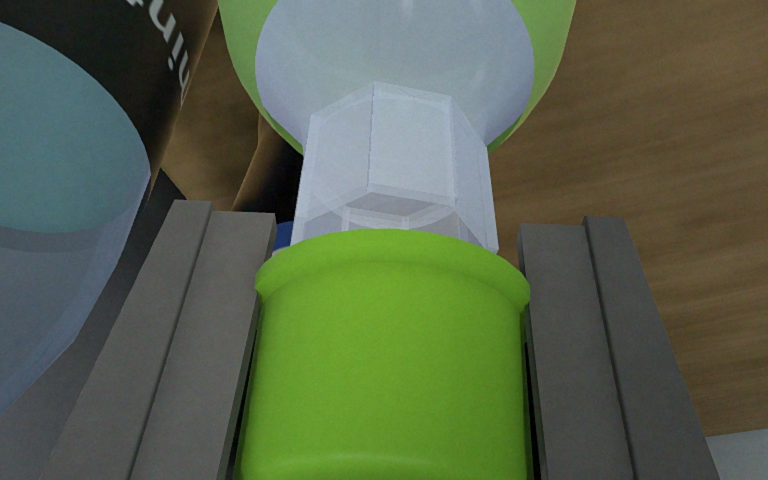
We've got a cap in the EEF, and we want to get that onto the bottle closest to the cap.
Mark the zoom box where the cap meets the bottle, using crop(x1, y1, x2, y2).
crop(210, 30, 660, 480)
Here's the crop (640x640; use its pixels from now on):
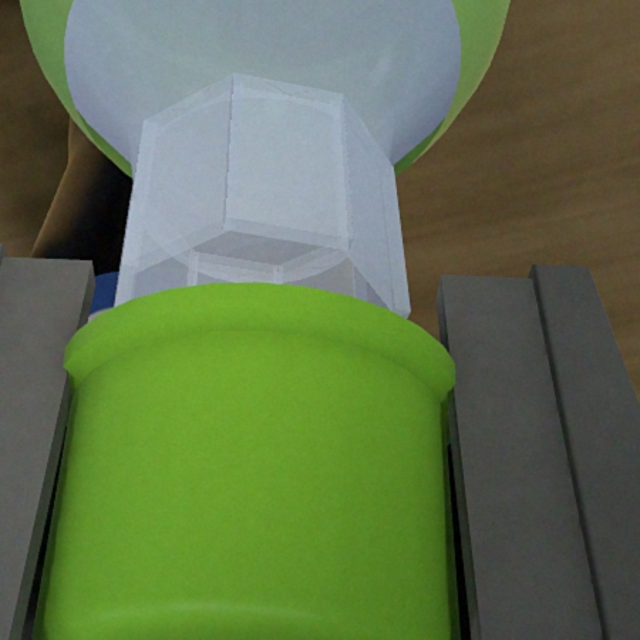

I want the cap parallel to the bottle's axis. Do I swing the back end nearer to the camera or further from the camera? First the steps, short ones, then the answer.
If it were straight, the cap would be seen about 53° from end-on
It's seen about 62° from end-on
Its back end leans 62 - 53 = 9° further from the camera, so its leading end points nearer to the camera
Answer: Nearer

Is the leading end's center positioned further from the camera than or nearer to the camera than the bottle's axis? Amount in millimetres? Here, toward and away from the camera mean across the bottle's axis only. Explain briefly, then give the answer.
Leading end at (258, 396), bottle at (256, 327)
Gap along the axis ≈ 7.8 mm
Pushed straight on, it lands at (259, 324)
Its miss has a component of 3.5 px nearer to the camera
Scale that way ≈ 7.38 px/mm
Offset = 3.5 / 7.38 = 0.5 mm
Answer: 0.5 mm nearer

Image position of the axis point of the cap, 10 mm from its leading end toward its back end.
(252, 511)

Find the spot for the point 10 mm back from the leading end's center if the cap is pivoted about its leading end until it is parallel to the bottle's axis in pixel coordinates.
(256, 502)

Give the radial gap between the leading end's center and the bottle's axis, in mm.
0.6
